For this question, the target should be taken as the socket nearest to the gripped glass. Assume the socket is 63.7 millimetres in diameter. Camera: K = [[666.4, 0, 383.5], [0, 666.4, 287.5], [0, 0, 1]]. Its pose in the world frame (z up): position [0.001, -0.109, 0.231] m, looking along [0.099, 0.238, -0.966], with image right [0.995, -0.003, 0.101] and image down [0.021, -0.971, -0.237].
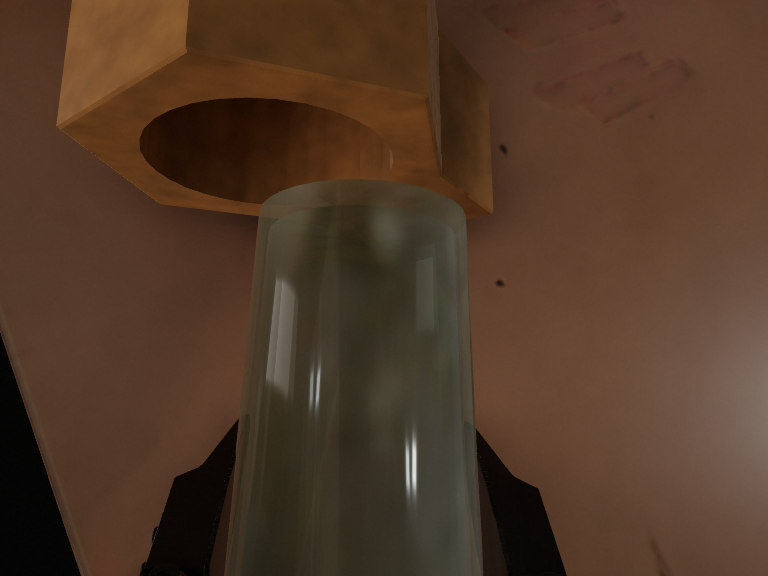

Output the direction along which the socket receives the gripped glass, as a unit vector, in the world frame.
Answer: [0.00, 1.00, 0.00]
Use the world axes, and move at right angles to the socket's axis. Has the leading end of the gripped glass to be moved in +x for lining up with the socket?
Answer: no
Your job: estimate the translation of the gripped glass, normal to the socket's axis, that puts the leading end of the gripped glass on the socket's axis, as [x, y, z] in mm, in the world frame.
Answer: [-25.8, 0.0, 22.6]
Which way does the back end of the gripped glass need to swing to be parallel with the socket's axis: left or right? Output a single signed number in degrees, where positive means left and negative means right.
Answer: -1
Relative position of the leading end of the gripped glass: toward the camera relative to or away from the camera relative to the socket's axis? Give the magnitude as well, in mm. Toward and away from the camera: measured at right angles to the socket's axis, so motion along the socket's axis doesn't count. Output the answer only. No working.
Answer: away, 22.6 mm
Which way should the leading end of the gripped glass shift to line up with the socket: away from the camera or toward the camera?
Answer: toward
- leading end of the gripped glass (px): (363, 220)
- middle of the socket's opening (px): (269, 161)
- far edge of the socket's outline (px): (276, 205)
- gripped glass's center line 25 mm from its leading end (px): (360, 303)
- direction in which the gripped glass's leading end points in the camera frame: [0.02, -0.97, 0.25]
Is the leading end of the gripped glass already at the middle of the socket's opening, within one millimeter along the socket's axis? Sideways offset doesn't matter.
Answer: no
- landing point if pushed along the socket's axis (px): (363, 196)
